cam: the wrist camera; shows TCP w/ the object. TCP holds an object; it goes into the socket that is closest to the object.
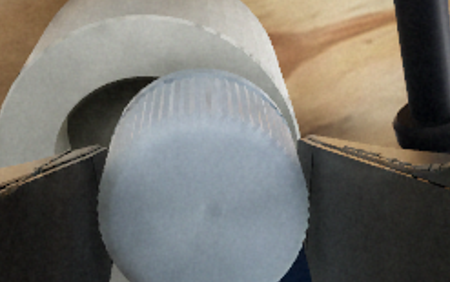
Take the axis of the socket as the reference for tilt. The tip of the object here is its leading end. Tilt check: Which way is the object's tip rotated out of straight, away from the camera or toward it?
The tip is rotated 5.1° away from the camera.

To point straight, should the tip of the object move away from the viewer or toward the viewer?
toward

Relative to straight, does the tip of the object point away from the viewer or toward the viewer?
away

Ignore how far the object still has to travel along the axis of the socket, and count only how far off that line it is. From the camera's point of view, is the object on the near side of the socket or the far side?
The near side.

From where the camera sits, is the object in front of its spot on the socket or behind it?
in front

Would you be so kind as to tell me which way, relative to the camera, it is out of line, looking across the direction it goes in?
Toward the camera

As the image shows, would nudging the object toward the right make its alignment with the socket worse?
Yes

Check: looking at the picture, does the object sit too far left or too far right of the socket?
Too far right

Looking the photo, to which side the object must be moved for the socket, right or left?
Left
